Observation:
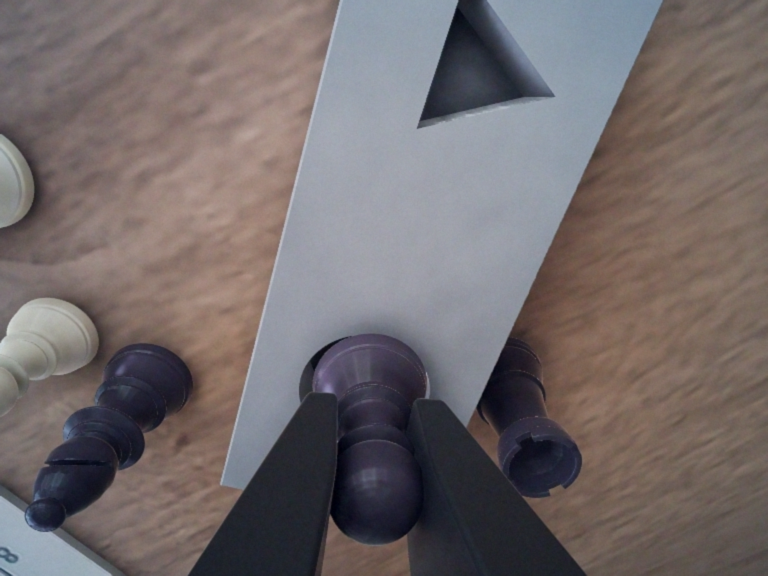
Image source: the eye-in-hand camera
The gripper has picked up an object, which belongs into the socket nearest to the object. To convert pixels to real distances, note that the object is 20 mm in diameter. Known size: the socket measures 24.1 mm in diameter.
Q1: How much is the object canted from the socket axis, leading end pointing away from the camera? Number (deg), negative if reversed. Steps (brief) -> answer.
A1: Leading end at [370, 384]
30 mm back along its center line: [377, 517]
If it were straight, that would be at [370, 527]
The difference has a component of 9.4 px closer to the camera
At about 6.38 px/mm, that's 9.4 / 6.38 = 1.5 mm
Its back end leans asin(1.5 / 30) = 3° that way, so its leading end points farther from the camera
Answer: 3
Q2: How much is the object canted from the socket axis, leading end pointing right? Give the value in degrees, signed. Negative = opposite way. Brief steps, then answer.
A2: Leading end at [370, 384]
30 mm back along its center line: [377, 517]
If it were straight, that would be at [370, 527]
The difference has a component of 6.2 px right
At about 8.54 px/mm, that's 6.2 / 8.54 = 0.7 mm
Its back end leans asin(0.7 / 30) = 1° that way, so its leading end points left
Answer: -1
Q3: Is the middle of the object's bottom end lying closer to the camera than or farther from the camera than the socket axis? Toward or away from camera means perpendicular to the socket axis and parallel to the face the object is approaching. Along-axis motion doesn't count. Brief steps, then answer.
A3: Leading end at [370, 384], socket at [364, 393]
Gap along the axis ≈ 3.1 mm
Pushed straight in, it lands at [370, 375]
Its miss has a component of 17.8 px closer to the camera
Scale that way ≈ 4.66 px/mm
Offset = 17.8 / 4.66 = 3.8 mm
Answer: closer
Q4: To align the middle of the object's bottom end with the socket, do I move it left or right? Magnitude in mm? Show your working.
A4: Leading end at [370, 384], socket at [364, 393]
Gap along the axis ≈ 3.1 mm
Pushed straight in, it lands at [370, 375]
Its miss has a component of 5.4 px right
Scale that way ≈ 5.45 px/mm
Offset = 5.4 / 5.45 = 1.0 mm
Answer: 1.0 mm left
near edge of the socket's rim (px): [364, 334]
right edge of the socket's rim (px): [429, 392]
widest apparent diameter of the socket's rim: 131 px
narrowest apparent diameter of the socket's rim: 110 px
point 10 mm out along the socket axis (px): [364, 427]
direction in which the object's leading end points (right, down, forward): [-0.05, -0.32, 0.94]
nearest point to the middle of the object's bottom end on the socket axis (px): [364, 403]
